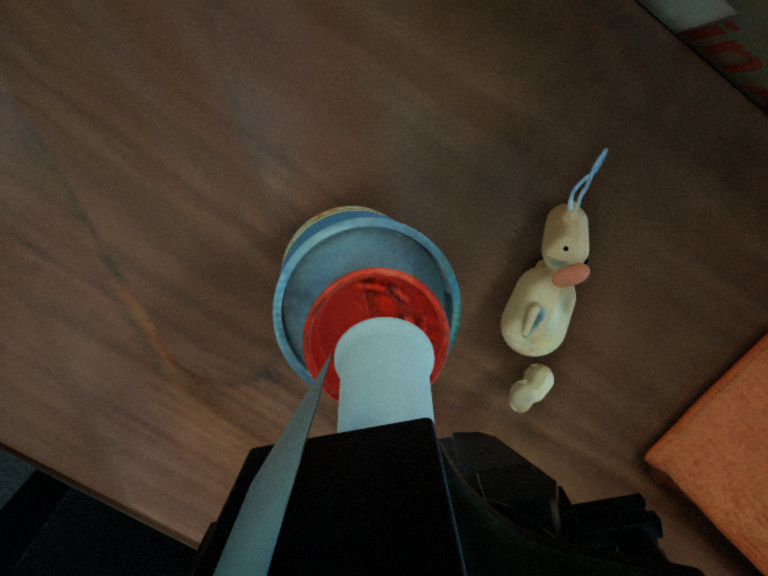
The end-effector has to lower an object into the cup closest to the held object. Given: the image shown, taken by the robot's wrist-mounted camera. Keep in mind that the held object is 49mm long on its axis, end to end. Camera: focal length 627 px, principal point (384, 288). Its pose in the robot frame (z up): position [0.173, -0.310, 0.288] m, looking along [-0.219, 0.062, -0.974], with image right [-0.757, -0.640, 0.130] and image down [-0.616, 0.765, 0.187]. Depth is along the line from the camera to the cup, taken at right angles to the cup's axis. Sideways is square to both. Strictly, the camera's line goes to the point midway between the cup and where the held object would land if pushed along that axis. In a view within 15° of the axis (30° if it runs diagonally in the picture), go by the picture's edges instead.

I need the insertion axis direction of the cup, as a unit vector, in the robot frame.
[0.00, 0.00, -1.00]
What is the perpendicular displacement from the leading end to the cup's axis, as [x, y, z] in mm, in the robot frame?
[0.0, -0.1, 0.0]
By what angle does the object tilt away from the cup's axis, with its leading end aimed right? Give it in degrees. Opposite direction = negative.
14
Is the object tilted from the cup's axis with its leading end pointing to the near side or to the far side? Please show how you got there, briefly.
Leading end at (384, 356)
20 mm back along its center line: (385, 403)
If it were straight, that would be at (394, 379)
The difference has a component of 20.6 px to the far side
At about 3.55 px/mm, that's 20.6 / 3.55 = 5.8 mm
Its rear end leans asin(5.8 / 20) = 17° that way, so its leading end points to the near side
So: Near side
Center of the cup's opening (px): (377, 341)
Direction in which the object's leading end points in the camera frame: [-0.02, -0.53, 0.85]
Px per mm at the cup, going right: 3.1
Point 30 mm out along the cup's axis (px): (390, 371)
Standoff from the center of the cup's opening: 16.3 mm
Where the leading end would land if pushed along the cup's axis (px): (377, 341)
